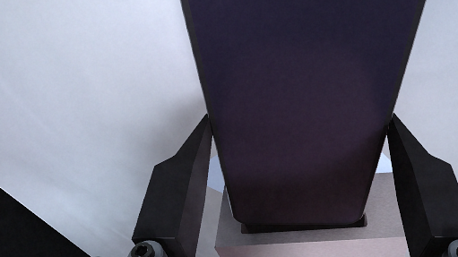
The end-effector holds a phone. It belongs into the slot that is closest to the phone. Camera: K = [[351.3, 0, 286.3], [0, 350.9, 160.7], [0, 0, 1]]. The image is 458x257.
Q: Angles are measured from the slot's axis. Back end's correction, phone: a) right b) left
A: b
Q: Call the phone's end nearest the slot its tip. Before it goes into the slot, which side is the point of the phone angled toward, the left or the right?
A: It's angled toward the left.
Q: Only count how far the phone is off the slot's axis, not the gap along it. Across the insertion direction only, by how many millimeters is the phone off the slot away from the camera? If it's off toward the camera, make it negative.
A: -2 mm
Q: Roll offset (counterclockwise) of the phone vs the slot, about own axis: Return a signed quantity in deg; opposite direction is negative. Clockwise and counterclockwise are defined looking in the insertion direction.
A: 0.2
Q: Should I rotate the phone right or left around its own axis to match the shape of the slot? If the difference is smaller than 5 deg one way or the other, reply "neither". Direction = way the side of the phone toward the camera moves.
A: neither
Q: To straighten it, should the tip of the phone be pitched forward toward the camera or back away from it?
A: The tip should be pitched forward toward the camera.
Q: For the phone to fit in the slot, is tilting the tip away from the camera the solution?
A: No
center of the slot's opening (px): (302, 221)
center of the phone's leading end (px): (297, 219)
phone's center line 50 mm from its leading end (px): (298, 161)
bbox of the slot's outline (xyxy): [240, 209, 368, 234]
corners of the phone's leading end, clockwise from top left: (242, 213), (352, 213), (353, 225), (241, 225)
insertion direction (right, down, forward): [0.13, 0.65, 0.75]
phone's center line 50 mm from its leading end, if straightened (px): (284, 161)
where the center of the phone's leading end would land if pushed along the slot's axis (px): (298, 226)
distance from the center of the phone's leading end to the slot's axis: 4 mm
